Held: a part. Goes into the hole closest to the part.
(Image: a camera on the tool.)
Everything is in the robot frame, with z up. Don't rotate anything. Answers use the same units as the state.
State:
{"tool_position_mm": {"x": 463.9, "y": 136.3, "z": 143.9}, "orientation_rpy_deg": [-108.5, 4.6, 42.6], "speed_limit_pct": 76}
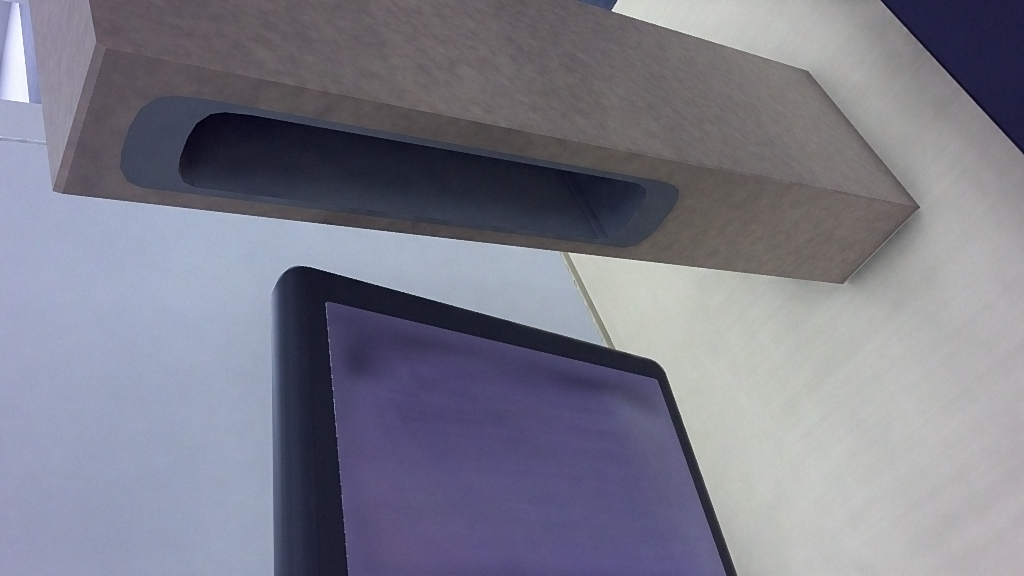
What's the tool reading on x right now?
463.9 mm

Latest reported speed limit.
76%
